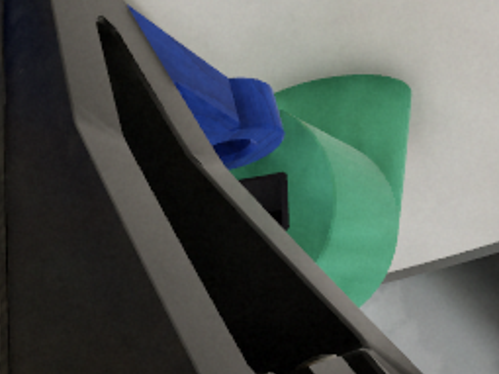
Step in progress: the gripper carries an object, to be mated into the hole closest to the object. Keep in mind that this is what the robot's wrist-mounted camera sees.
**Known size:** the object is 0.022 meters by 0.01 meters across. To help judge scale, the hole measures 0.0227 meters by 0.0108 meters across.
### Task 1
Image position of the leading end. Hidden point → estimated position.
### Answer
(242,141)
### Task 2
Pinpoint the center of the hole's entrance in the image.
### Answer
(229,210)
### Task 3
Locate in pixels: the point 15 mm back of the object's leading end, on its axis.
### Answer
(210,122)
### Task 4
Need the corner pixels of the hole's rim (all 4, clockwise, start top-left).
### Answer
(180,192), (280,175), (282,228), (180,242)
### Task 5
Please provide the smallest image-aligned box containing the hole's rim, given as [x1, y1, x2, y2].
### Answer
[180, 175, 282, 242]
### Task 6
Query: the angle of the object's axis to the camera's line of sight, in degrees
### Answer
27 degrees
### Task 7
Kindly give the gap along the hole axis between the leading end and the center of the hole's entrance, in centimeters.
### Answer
0.99 cm
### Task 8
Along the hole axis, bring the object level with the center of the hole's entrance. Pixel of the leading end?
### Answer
(266,151)
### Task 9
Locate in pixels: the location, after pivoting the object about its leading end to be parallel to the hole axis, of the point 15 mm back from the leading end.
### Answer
(203,123)
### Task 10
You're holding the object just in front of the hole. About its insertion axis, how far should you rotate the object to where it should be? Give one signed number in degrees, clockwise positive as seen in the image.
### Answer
+12°
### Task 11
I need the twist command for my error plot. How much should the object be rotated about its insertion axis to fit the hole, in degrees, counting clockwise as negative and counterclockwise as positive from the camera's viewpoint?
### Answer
-12°
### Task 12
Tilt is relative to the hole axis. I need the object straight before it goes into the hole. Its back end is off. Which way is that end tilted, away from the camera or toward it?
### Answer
Toward the camera.
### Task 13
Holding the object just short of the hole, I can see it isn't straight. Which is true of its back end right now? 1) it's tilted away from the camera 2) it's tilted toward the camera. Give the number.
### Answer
2
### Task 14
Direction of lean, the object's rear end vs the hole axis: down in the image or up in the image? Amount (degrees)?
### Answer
Up, 2 degrees
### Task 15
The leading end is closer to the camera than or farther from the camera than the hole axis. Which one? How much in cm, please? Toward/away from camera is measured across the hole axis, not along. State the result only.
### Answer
Closer, 0.25 cm
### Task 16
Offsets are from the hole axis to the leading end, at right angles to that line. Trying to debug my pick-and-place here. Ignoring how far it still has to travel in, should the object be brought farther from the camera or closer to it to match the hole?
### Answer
Farther
